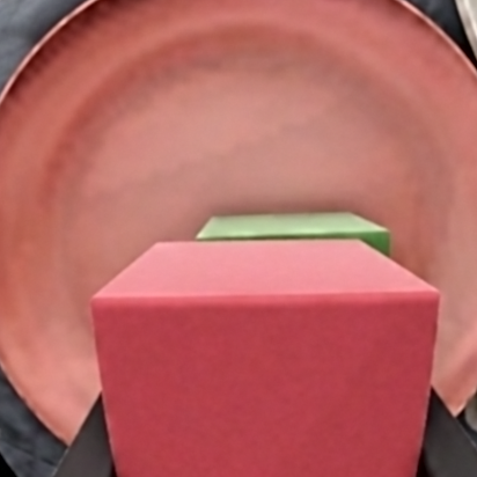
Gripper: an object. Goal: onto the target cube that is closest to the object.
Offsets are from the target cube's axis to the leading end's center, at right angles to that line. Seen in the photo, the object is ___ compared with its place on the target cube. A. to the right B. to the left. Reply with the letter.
B
